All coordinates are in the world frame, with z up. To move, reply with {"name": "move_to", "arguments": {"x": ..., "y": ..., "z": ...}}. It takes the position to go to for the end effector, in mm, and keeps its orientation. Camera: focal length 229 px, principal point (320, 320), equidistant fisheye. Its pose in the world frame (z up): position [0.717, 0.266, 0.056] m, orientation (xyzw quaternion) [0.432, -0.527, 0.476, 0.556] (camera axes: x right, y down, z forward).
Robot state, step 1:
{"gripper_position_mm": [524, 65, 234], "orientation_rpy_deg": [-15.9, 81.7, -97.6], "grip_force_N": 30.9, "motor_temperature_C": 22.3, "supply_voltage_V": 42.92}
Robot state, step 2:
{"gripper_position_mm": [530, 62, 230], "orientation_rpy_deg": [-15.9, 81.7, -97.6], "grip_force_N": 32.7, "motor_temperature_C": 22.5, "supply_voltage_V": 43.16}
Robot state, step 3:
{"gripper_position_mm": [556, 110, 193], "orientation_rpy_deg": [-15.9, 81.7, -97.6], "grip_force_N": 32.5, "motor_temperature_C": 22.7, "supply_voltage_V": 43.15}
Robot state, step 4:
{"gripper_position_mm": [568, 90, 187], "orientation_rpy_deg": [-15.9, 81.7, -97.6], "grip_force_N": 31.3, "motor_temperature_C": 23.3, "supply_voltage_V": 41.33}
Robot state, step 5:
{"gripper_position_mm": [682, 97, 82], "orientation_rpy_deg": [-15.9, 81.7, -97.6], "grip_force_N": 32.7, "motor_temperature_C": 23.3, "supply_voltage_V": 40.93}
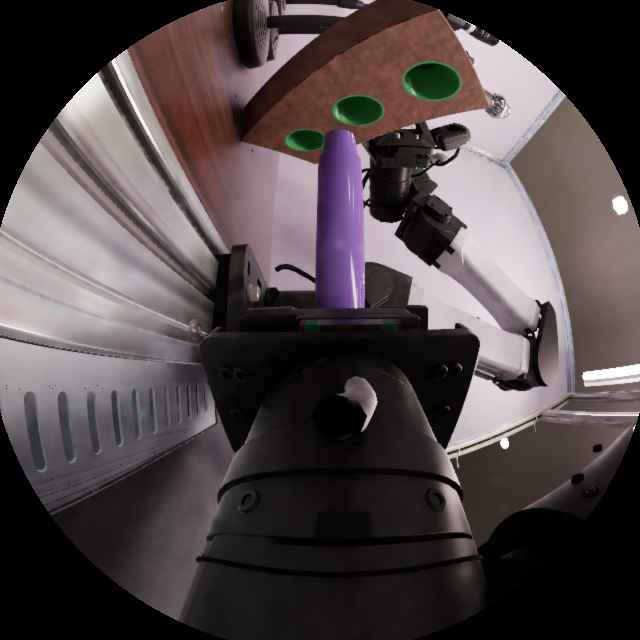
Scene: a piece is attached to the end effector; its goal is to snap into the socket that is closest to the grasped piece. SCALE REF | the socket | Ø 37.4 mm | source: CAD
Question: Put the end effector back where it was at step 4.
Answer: {"name": "move_to", "arguments": {"x": 568, "y": 90, "z": 187}}
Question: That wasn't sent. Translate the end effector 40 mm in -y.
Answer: {"name": "move_to", "arguments": {"x": 682, "y": 57, "z": 82}}
